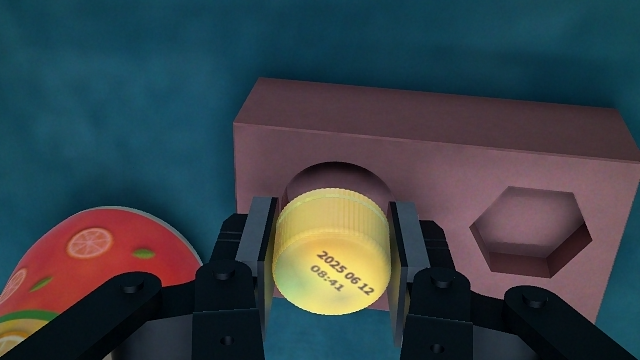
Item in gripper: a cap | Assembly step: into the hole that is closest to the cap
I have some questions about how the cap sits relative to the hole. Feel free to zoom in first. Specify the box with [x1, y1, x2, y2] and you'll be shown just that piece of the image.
[220, 80, 460, 320]
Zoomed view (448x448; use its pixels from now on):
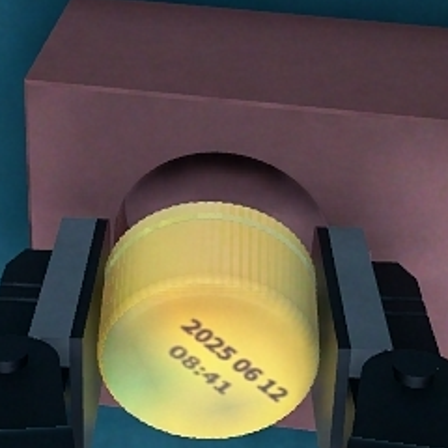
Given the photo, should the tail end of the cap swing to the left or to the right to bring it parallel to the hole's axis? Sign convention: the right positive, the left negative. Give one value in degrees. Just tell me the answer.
-7
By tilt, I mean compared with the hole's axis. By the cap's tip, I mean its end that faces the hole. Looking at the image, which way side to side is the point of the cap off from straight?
Left
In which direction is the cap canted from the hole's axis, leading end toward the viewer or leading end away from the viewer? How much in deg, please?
toward, 5°
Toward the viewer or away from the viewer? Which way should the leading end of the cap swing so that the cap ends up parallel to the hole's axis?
away
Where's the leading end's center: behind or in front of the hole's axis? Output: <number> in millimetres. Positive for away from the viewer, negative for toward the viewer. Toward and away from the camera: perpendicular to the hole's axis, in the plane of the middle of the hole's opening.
-4.2
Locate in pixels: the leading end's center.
(209, 285)
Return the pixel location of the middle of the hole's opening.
(221, 248)
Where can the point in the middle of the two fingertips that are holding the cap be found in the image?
(209, 300)
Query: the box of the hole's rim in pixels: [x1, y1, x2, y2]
[113, 152, 332, 336]
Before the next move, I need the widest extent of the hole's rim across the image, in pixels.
220 px
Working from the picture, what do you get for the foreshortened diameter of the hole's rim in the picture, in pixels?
182 px
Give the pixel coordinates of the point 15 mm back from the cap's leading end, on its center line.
(208, 358)
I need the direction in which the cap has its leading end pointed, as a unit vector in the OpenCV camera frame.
[0.03, -0.59, 0.80]
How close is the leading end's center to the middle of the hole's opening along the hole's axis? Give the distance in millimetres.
16.3 mm
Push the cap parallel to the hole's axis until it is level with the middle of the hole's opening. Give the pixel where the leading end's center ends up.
(223, 225)
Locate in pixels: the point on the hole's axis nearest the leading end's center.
(208, 309)
